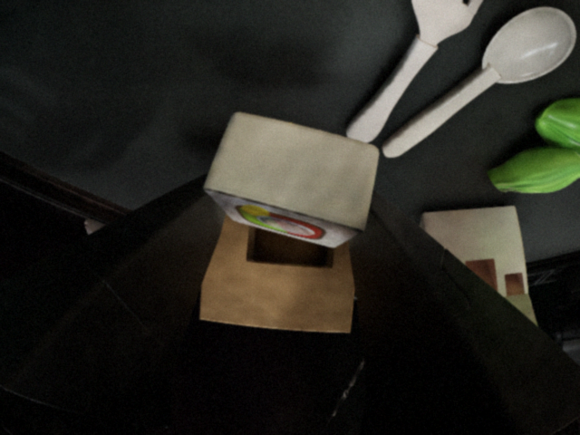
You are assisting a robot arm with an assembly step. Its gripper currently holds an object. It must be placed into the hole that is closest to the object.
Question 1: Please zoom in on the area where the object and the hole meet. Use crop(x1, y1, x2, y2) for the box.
crop(220, 130, 400, 310)
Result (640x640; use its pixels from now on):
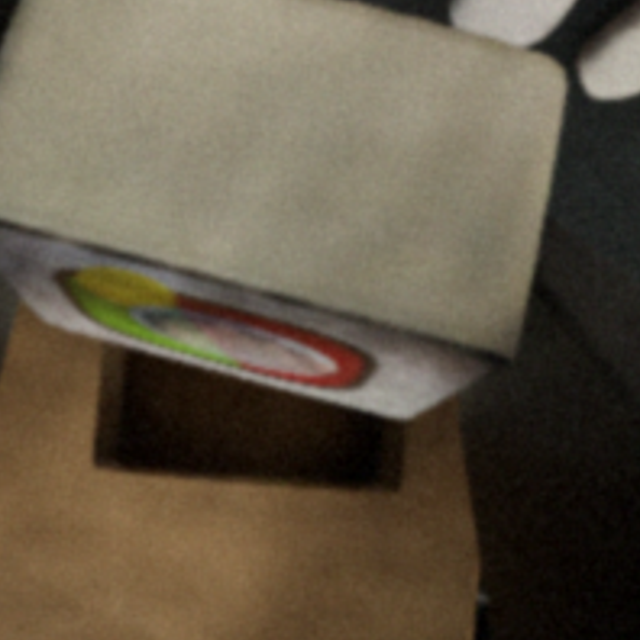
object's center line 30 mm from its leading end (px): (255, 157)

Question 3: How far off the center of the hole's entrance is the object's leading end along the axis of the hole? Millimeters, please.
Unclear when looking along the axis: probably 23 to 36 mm. A look from the side would settle it.

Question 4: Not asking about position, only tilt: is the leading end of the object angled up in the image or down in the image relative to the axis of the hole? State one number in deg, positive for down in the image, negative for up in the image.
5

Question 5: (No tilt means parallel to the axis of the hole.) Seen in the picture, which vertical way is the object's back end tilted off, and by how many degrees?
Up, 5°

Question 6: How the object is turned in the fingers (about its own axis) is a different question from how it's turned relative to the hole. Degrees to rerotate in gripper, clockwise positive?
-10°

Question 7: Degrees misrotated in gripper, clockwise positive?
+10°

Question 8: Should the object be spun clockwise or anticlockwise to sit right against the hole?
anticlockwise

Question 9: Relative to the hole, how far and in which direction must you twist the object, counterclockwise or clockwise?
Twist it 11° counterclockwise.

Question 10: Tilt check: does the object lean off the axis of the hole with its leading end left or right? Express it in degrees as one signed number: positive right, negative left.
0

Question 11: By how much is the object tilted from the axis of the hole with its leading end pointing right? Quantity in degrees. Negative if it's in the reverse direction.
0
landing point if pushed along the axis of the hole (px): (251, 306)
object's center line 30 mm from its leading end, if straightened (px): (252, 191)
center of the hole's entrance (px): (253, 390)

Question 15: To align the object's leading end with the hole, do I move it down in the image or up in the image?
down

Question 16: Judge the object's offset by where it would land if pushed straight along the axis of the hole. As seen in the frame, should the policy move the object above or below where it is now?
Below
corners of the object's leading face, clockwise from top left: (109, 125), (454, 216), (405, 423), (43, 323)
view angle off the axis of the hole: 3°
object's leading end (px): (252, 268)
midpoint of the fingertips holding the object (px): (268, 199)
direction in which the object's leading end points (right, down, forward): [-0.01, 0.21, 0.98]
